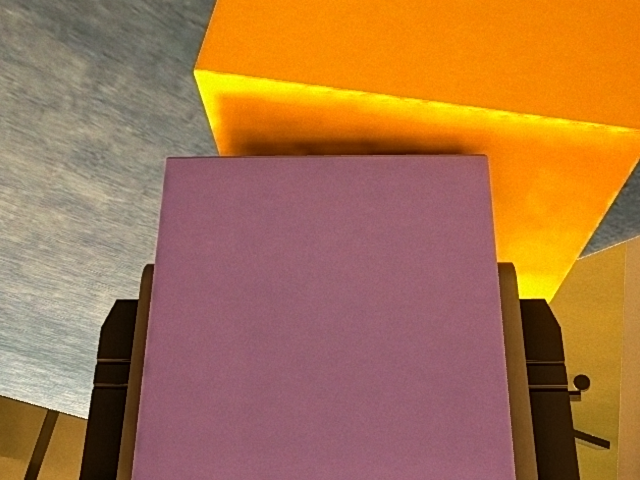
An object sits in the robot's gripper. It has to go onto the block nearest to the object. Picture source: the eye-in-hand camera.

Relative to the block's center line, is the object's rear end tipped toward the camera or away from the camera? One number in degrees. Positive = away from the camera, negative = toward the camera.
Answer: 1
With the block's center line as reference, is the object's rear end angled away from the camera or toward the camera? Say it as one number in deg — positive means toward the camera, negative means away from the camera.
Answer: -1
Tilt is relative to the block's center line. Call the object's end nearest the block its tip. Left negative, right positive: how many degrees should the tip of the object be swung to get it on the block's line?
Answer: 11°
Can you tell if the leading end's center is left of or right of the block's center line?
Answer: Left
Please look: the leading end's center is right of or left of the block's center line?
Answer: Left
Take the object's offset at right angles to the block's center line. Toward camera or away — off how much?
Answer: 3 mm toward the camera.
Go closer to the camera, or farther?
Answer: Farther.
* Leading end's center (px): [329, 222]
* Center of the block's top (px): [403, 209]
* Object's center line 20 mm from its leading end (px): [328, 327]
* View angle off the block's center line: 62°
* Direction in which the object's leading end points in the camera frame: [0.01, -0.92, 0.40]
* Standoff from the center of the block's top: 7 mm
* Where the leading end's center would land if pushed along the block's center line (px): [336, 190]
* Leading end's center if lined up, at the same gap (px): [398, 241]
